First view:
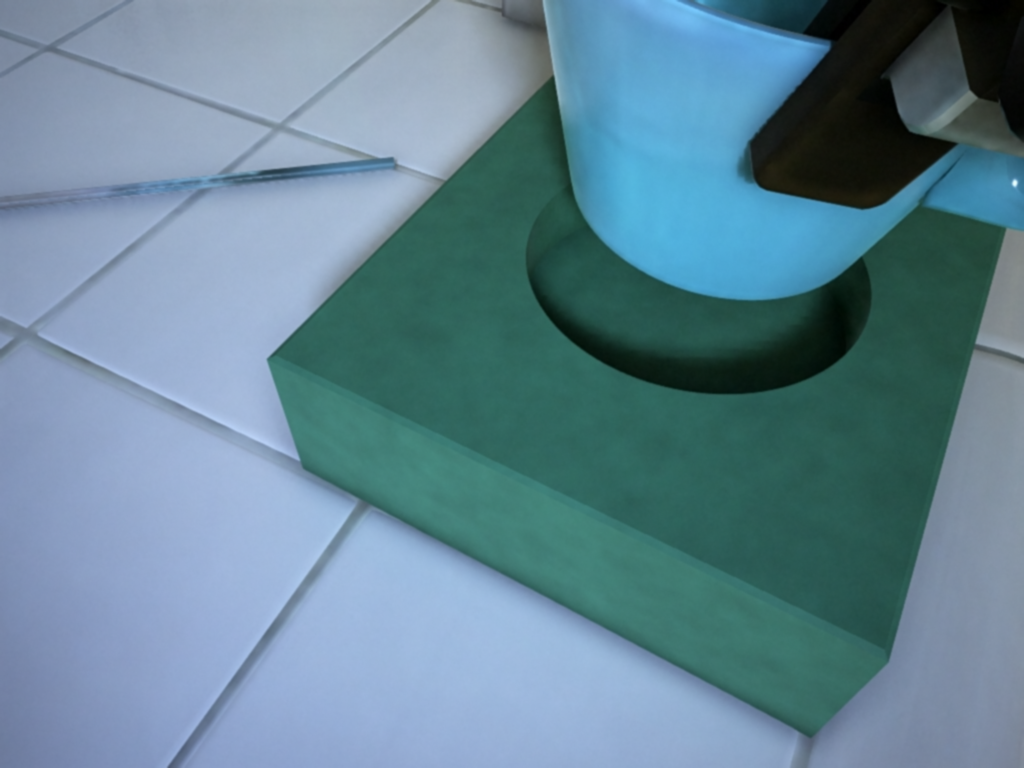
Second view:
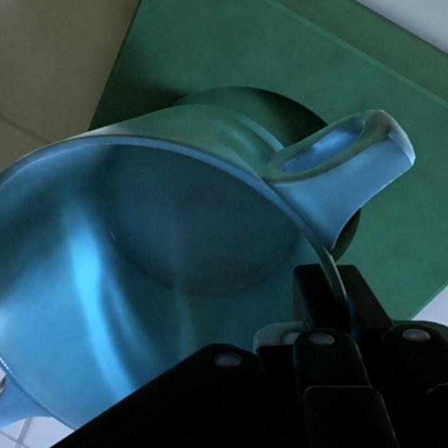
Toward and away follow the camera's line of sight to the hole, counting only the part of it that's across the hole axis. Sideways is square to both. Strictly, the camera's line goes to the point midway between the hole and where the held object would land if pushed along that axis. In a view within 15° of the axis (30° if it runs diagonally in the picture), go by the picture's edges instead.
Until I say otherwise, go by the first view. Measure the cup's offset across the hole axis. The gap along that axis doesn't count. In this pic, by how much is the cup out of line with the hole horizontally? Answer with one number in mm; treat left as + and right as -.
-0.8 mm
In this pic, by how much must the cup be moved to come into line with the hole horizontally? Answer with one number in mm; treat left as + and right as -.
+0.8 mm
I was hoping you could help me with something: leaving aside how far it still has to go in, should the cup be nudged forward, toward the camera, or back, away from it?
forward
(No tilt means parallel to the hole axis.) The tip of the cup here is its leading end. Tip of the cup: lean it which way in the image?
Right
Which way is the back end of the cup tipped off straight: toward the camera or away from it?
The back end is tipped toward the camera.
